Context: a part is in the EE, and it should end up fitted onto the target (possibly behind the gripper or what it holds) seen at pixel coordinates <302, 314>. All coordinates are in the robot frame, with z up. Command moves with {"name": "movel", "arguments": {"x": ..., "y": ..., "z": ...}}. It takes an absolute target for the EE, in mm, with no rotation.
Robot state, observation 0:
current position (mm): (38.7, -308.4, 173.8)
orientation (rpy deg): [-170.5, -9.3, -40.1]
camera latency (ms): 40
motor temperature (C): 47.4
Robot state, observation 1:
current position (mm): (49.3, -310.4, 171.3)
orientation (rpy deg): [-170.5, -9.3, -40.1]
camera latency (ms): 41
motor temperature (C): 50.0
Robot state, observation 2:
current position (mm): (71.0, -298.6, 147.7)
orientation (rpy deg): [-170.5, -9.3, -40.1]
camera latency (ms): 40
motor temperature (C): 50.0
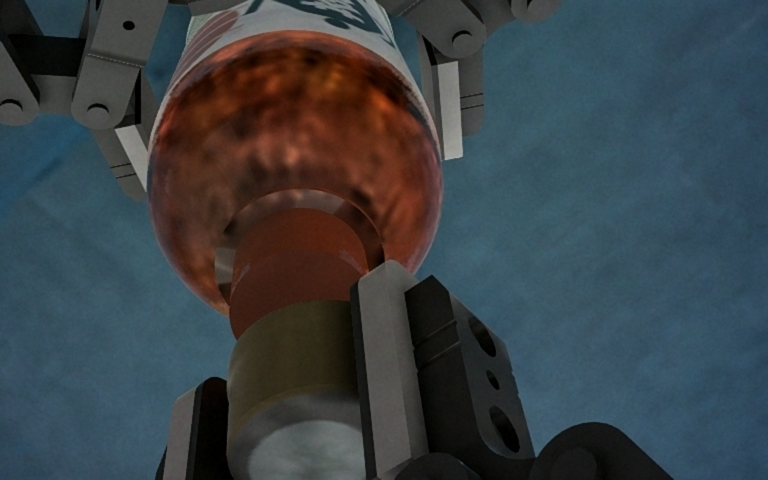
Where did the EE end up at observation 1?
(49.3, -310.4, 171.3)

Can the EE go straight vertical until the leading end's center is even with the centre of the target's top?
{"name": "movel", "arguments": {"x": 71.0, "y": -298.6, "z": 132.6}}
